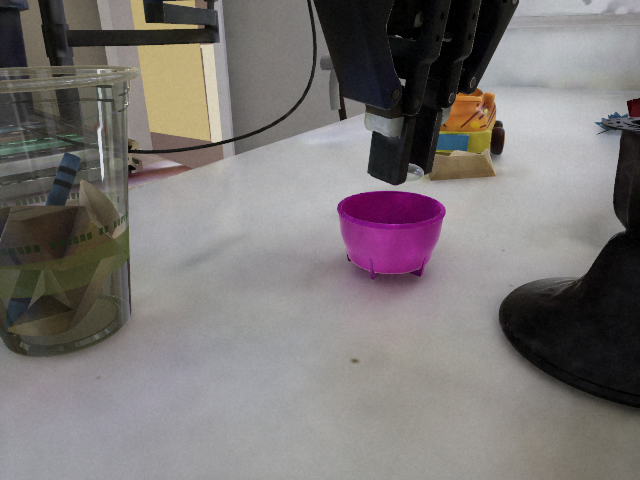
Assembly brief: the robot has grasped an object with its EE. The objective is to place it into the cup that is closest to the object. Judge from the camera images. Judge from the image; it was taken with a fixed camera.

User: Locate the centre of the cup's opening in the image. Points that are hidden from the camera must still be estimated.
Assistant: [390, 206]
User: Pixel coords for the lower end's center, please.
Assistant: [404, 177]
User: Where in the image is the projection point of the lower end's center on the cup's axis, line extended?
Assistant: [391, 181]
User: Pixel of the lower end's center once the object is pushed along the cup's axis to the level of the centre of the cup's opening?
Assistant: [403, 201]
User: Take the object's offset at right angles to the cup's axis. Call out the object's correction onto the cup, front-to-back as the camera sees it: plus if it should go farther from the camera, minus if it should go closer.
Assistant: -8.8 mm
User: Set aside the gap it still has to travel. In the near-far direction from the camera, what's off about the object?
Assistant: It's too far from the camera.
